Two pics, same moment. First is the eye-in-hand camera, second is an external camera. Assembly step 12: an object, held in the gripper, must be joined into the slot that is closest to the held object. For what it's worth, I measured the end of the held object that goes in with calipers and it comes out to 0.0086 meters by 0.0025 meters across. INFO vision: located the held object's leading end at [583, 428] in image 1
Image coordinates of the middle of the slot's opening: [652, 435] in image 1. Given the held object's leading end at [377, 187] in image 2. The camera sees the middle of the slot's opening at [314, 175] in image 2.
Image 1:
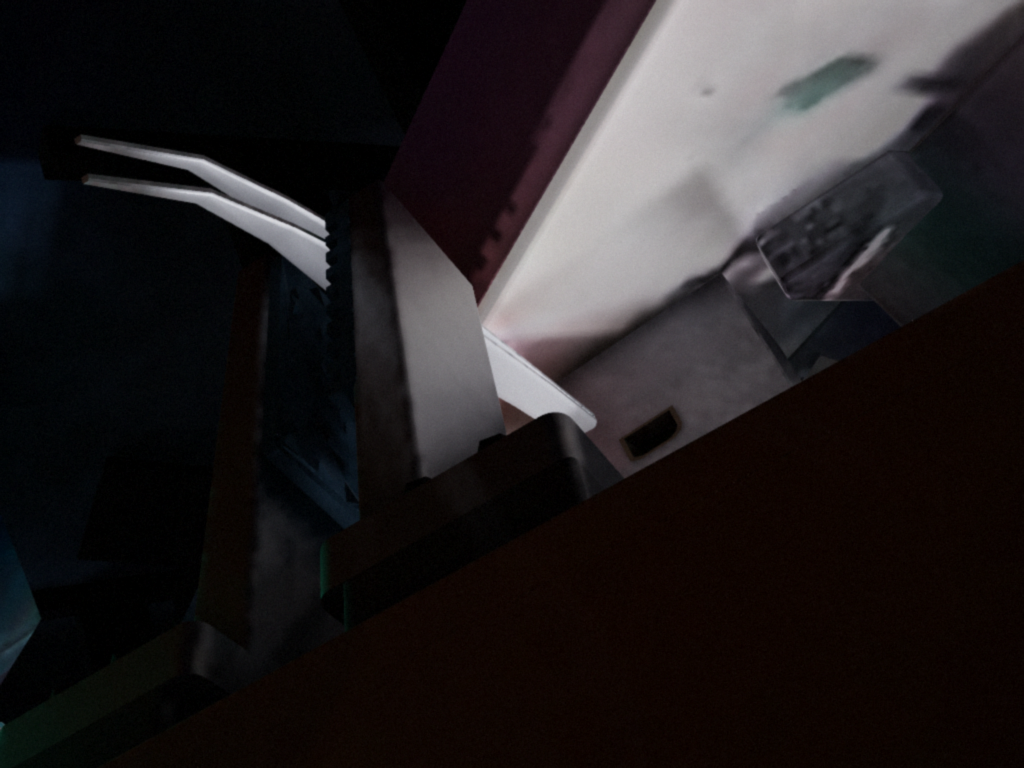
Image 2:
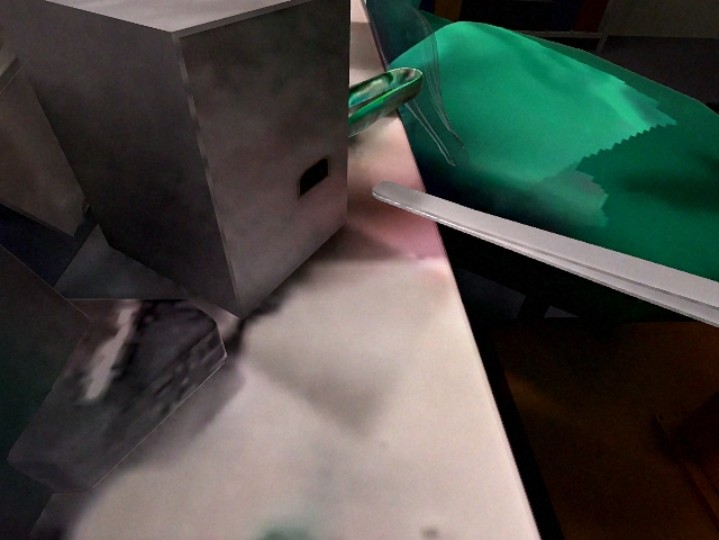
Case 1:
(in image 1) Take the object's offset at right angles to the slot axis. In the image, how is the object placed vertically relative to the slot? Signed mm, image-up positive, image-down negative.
-1 mm
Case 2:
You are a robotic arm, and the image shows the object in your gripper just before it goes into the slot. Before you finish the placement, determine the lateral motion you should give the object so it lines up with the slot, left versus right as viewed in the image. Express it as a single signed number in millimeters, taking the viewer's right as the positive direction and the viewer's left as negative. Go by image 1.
+11 mm
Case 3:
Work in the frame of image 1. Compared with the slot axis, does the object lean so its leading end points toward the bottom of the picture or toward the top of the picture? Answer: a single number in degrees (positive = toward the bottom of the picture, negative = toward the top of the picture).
-1.3
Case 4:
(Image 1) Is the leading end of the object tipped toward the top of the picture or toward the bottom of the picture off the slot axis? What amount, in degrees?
Up, 1.3 deg
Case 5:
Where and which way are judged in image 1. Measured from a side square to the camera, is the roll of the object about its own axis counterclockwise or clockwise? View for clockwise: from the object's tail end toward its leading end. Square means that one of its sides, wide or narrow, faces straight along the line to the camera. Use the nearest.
Clockwise
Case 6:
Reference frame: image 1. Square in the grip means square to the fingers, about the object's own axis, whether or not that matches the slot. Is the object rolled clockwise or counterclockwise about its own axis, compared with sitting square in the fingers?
Clockwise
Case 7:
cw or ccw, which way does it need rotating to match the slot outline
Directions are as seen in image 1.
ccw
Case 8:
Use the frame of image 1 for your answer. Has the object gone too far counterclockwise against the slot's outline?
No
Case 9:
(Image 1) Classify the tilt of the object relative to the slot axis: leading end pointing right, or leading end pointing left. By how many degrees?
Left, 1.0 deg
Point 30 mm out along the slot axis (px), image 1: [598, 394]
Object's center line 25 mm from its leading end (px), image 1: [533, 396]
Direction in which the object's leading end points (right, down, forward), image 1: [0.44, 0.28, 0.85]
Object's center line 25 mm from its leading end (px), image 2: [469, 217]
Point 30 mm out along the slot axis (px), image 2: [424, 215]
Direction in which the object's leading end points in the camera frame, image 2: [-0.85, -0.36, 0.38]
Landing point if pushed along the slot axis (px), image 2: [336, 172]
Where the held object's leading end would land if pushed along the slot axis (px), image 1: [606, 444]
